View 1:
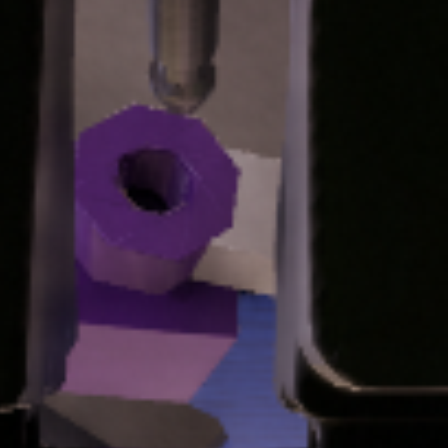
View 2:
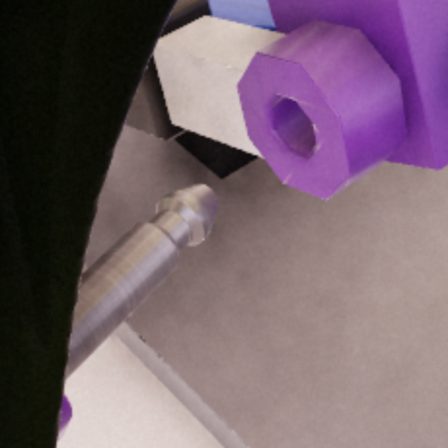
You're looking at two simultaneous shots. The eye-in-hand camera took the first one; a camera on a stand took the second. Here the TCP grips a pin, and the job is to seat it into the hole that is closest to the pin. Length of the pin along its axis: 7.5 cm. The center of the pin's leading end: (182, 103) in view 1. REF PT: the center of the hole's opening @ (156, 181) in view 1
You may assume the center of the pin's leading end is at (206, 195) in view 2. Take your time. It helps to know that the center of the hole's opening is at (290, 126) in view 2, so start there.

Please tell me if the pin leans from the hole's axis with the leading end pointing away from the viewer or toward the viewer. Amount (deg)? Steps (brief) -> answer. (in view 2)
If it were straight, the pin would be seen about 63° from end-on
It's seen about 55° from end-on
Its tail end leans 63 - 55 = 8° toward the viewer, so its leading end points away from the viewer
=> Away, 8 degrees

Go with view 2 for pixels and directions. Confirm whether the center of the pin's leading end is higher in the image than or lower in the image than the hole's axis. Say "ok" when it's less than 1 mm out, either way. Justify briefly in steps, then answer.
Leading end at (206, 195), hole at (290, 126)
Gap along the axis ≈ 17.0 mm
Pushed straight in, it lands at (295, 137)
Its miss has a component of 11.8 px toward the bottom of the picture
Scale that way ≈ 6.96 px/mm
Offset = 11.8 / 6.96 = 1.7 mm
=> Lower

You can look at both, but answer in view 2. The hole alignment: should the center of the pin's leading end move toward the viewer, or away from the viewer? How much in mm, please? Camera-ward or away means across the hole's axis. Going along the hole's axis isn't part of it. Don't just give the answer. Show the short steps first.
View 2: leading end at (206, 195), hole at (290, 126)
View 1: leading end at (182, 103), hole at (156, 181)
Let g be the gap along the axis, d the offset away from view 2's camera, and s the offset downward in view 2
s ≈ 1.7 mm
In view 2 it looks 14.6 mm out along the axis: 0.84 g + 0.54 d = 14.6
In view 1 it looks -0.8 mm across the axis (right is positive): 0.71 d - 0.71 s = -0.8
Solving: g = 17.0 mm, d = 0.6 mm
=> Toward, 0.6 mm

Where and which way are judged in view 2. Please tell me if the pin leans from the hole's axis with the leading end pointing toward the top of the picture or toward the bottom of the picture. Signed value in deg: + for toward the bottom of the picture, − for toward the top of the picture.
-10

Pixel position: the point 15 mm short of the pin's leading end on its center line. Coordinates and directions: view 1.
(183, 25)

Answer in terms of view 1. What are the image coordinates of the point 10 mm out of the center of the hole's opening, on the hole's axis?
(172, 144)

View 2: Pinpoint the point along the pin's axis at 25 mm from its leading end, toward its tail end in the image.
(90, 310)

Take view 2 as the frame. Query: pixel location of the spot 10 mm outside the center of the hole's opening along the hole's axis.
(239, 159)

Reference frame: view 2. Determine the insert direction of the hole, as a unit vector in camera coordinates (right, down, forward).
[0.76, -0.50, 0.41]

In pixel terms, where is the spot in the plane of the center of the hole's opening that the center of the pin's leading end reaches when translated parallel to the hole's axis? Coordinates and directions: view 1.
(154, 169)
